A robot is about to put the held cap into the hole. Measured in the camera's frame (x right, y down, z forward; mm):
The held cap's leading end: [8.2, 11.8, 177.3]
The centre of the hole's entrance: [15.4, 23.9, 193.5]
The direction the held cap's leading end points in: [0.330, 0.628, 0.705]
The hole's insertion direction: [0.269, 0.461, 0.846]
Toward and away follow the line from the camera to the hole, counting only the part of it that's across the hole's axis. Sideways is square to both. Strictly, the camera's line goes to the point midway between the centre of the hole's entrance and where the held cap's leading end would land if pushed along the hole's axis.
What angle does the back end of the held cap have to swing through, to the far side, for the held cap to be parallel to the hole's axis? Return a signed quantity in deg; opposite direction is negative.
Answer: -13
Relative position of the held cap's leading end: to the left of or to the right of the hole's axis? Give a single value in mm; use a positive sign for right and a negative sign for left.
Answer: -0.2
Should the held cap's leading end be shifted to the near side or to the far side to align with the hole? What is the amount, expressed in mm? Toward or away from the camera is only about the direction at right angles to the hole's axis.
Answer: near side, 3.2 mm
